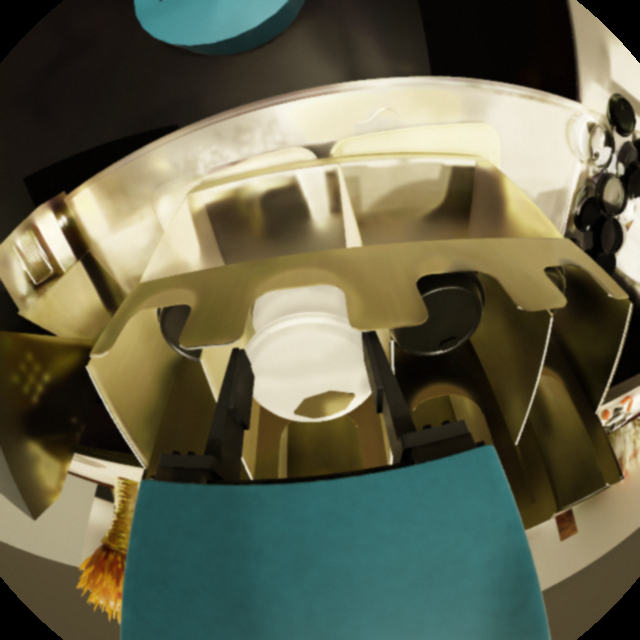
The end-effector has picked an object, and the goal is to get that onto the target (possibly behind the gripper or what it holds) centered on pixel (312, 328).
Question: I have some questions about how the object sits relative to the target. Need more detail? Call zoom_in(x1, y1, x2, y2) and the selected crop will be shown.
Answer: zoom_in(220, 230, 440, 450)
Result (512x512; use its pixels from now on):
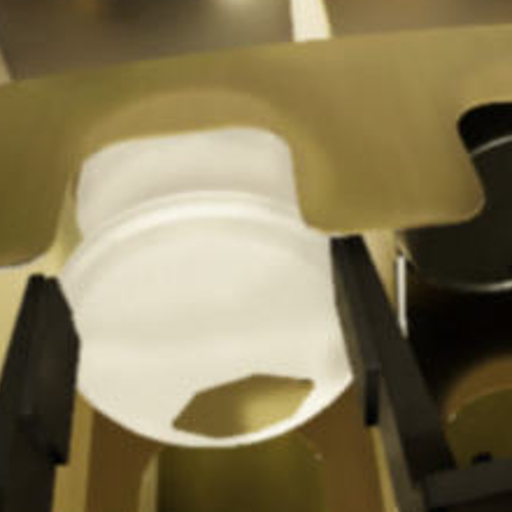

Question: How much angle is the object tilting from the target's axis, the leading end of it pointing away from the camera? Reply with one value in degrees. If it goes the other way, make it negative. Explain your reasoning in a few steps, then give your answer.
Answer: If it were straight, the object would be seen about 53° from end-on
It's seen about 42° from end-on
Its back end leans 53 - 42 = 11° towards the camera, so its leading end points away from the camera
Answer: 11

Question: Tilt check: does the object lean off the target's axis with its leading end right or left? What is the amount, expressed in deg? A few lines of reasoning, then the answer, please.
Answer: Leading end at (212, 330)
10 mm back along its center line: (213, 354)
If it were straight, that would be at (212, 359)
The difference has a component of 1.1 px right
At about 3.69 px/mm, that's 1.1 / 3.69 = 0.3 mm
Its back end leans asin(0.3 / 10) = 2° that way, so its leading end points left
Answer: left, 2 degrees

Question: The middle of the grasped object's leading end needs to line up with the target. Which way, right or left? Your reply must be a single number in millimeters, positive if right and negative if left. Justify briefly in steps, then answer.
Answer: Leading end at (212, 330), target at (214, 228)
Gap along the axis ≈ 41.6 mm
Pushed straight on, it lands at (213, 228)
Its miss has a component of 1.0 px left
Scale that way ≈ 3.07 px/mm
Offset = 1.0 / 3.07 = 0.3 mm
Answer: 0.3
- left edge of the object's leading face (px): (53, 330)
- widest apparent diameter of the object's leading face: 319 px
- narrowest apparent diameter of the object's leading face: 241 px
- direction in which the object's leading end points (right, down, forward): [-0.05, -0.52, 0.85]
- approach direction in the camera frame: [-0.02, -0.67, 0.74]
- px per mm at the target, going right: 3.1
